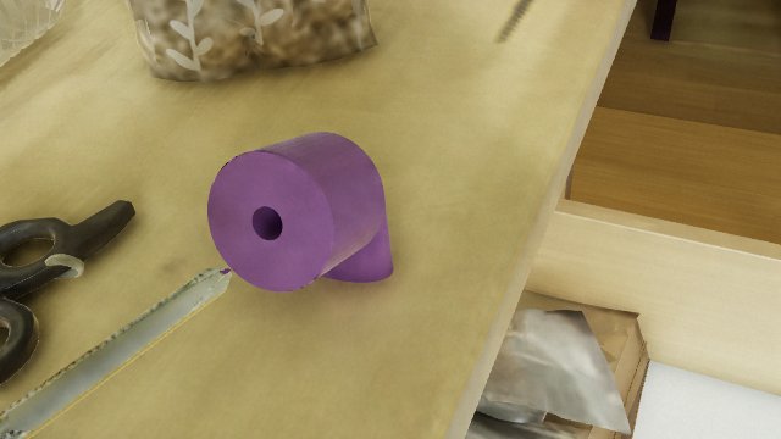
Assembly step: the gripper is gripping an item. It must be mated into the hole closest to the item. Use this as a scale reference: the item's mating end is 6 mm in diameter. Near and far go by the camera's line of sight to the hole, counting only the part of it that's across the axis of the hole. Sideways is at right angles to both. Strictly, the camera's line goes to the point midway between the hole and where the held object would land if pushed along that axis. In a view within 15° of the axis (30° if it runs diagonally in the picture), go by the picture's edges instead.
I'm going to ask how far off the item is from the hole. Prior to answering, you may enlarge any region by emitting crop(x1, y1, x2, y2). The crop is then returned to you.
crop(80, 170, 320, 410)
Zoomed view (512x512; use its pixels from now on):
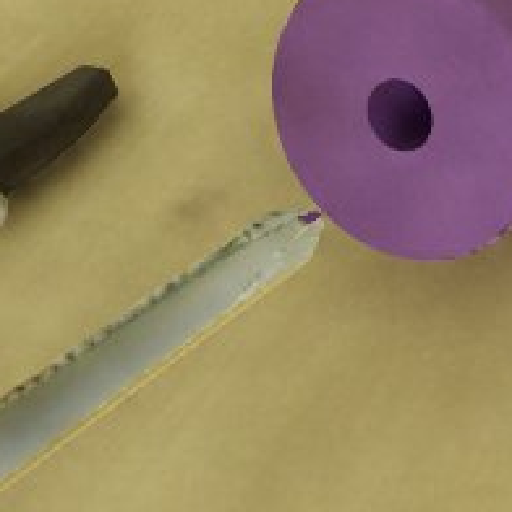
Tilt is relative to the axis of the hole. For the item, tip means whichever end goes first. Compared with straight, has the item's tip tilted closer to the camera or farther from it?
Closer to the camera.
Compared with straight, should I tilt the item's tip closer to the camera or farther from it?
Farther from the camera.
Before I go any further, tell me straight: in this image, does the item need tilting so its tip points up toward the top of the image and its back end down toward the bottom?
No
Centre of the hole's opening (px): (399, 115)
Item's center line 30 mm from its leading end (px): (74, 391)
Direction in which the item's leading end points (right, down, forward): [0.49, -0.43, 0.76]
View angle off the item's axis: 53 deg
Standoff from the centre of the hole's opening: 19 mm
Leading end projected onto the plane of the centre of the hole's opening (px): (421, 160)
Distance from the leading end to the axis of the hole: 5 mm
